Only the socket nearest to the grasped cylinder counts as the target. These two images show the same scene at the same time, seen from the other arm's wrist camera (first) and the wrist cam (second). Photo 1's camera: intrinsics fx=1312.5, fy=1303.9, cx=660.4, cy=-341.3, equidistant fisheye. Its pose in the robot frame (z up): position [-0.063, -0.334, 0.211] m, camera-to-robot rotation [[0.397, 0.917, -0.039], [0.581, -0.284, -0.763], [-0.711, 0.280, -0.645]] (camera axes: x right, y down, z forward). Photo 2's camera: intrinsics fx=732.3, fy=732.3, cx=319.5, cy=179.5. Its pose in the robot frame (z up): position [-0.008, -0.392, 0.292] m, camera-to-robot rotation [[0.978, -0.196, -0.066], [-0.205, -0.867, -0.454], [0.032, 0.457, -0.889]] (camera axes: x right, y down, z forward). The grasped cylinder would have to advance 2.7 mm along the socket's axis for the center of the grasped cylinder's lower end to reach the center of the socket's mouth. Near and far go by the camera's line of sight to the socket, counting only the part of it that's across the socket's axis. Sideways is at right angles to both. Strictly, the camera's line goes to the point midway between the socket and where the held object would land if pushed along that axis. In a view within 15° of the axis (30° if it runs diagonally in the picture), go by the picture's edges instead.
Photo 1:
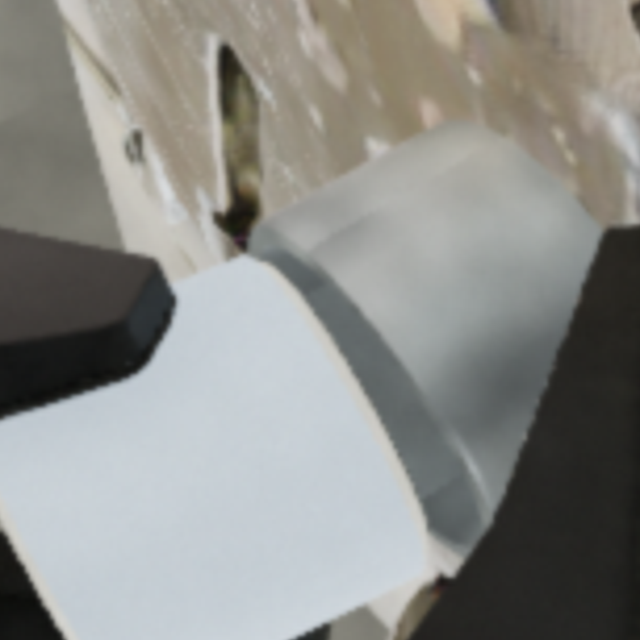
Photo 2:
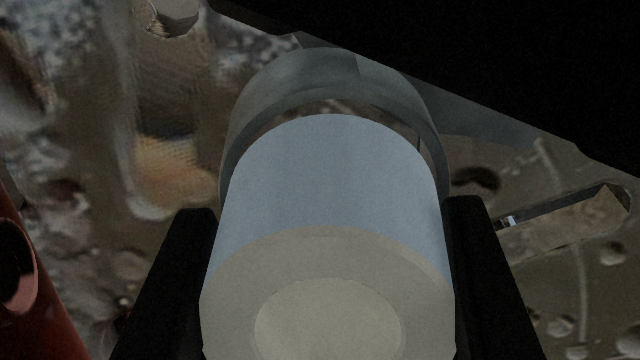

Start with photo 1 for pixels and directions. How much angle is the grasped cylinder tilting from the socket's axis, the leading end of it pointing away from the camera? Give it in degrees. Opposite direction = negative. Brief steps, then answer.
If it were straight, the grasped cylinder would be seen about 78° from end-on
It's seen about 80° from end-on
Its tail end leans 80 - 78 = 2° away from the camera, so its leading end points towards the camera
Final answer: -2
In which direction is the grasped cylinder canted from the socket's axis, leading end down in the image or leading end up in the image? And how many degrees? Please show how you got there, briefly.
Leading end at (338, 411)
30 mm back along its center line: (49, 536)
If it were straight, that would be at (65, 565)
The difference has a component of 33.4 px up in the image
At about 11.32 px/mm, that's 33.4 / 11.32 = 3.0 mm
Its tail end leans asin(3.0 / 30) = 6° that way, so its leading end points down in the image
Final answer: Down, 6 deg
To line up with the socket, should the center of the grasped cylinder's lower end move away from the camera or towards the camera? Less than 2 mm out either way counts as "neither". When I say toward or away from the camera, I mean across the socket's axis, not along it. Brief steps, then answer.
Photo 1: leading end at (338, 411), socket at (363, 401)
Photo 2: leading end at (332, 202), socket at (335, 195)
Let g be the gap along the axis, d the offset away from photo 1's camera, and s the offset downward in photo 1
s ≈ -0.4 mm
In photo 1 it looks 2.6 mm out along the axis: 0.97 g + 0.23 d = 2.6
In photo 2 it looks 1.1 mm out along the axis: 0.48 g + 0.77 d - 0.42 s = 1.1
Solving: g = 2.8 mm, d = -0.5 mm
Final answer: neither
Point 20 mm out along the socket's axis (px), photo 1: (186, 505)
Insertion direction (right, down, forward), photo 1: [0.71, -0.28, 0.65]
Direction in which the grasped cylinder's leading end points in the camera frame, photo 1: [0.78, -0.22, 0.59]
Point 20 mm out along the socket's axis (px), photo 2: (341, 260)
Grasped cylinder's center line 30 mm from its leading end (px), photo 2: (327, 326)
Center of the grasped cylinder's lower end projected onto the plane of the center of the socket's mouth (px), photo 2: (331, 194)
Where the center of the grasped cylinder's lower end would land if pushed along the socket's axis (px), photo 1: (362, 397)
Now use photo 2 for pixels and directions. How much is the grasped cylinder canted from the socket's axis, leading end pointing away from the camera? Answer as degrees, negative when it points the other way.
-4
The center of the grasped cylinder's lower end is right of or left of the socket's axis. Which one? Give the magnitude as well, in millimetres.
Left, 0.6 mm
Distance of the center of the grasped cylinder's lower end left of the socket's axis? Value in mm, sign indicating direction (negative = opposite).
0.6
